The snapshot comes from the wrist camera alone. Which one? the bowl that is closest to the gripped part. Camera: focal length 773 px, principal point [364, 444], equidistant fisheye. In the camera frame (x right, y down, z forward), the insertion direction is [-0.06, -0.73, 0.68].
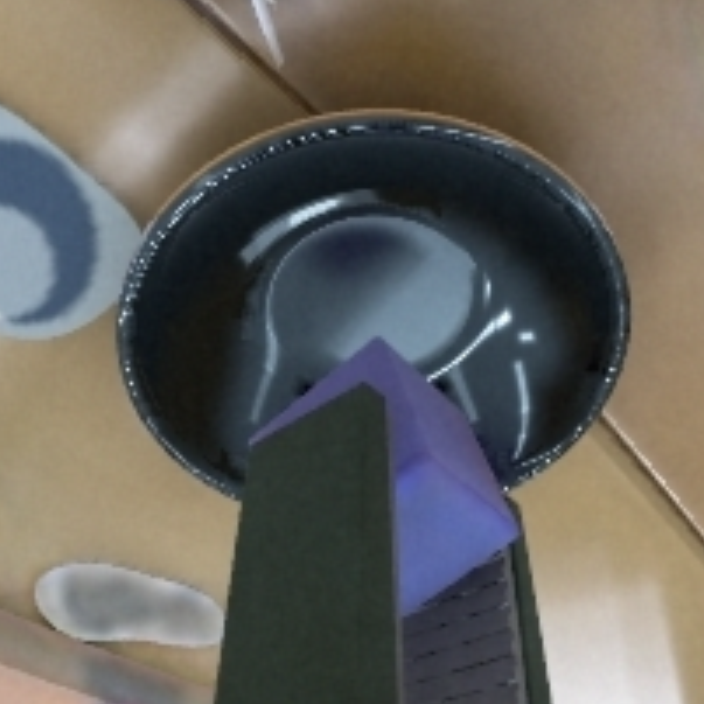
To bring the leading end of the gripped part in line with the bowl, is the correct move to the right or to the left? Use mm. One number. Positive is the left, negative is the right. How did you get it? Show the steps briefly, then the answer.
Leading end at [360, 427], bowl at [379, 368]
Gap along the axis ≈ 13.9 mm
Pushed straight in, it lands at [356, 374]
Its miss has a component of 22.8 px to the left
Scale that way ≈ 5.29 px/mm
Offset = 22.8 / 5.29 = 4.3 mm
Answer: -4.3
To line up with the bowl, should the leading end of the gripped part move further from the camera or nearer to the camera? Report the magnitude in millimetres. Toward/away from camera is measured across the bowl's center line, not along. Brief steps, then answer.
Leading end at [360, 427], bowl at [379, 368]
Gap along the axis ≈ 13.9 mm
Pushed straight in, it lands at [356, 374]
Its miss has a component of 4.1 px further from the camera
Scale that way ≈ 3.93 px/mm
Offset = 4.1 / 3.93 = 1.0 mm
Answer: 1.0 mm nearer
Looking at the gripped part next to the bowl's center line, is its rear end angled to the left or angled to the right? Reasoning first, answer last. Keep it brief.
Leading end at [360, 427]
20 mm back along its center line: [387, 510]
If it were straight, that would be at [367, 517]
The difference has a component of 21.2 px to the right
At about 6.27 px/mm, that's 21.2 / 6.27 = 3.4 mm
Its rear end leans asin(3.4 / 20) = 10° that way, so its leading end points to the left
Answer: right
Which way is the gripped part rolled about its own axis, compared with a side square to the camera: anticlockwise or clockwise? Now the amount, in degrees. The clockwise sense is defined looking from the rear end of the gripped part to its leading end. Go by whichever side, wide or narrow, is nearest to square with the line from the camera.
26° anticlockwise
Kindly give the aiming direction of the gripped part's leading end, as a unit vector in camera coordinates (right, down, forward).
[-0.22, -0.67, 0.71]
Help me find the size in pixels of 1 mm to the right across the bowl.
5.3
